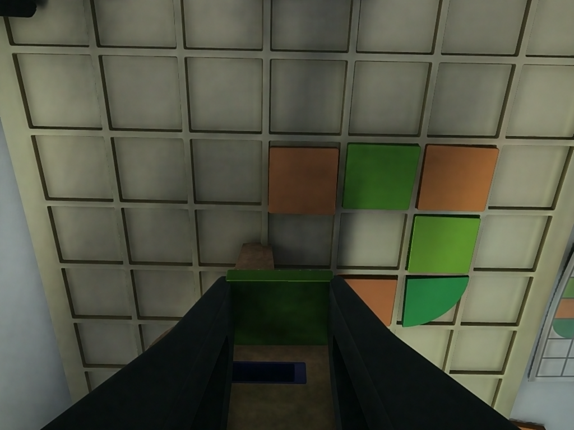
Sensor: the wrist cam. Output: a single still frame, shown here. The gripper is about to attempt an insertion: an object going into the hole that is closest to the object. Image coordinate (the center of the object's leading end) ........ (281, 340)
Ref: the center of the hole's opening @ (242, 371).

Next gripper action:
Tilt the object's rear end 13° away from the camera, pivoting on its leading end. Move the object 1.08 cm left and 0.33 cm toward the camera. Then push it straight in.
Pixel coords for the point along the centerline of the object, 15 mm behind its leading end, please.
(281, 305)
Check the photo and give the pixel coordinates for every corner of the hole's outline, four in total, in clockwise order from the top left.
(191, 362), (294, 363), (295, 381), (186, 380)
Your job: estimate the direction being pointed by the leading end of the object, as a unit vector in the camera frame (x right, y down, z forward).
[-0.02, 0.77, 0.64]
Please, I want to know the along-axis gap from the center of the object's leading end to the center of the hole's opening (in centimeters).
0.81 cm
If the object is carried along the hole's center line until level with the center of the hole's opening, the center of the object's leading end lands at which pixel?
(280, 362)
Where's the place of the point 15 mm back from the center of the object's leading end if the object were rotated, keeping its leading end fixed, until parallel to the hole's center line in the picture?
(281, 295)
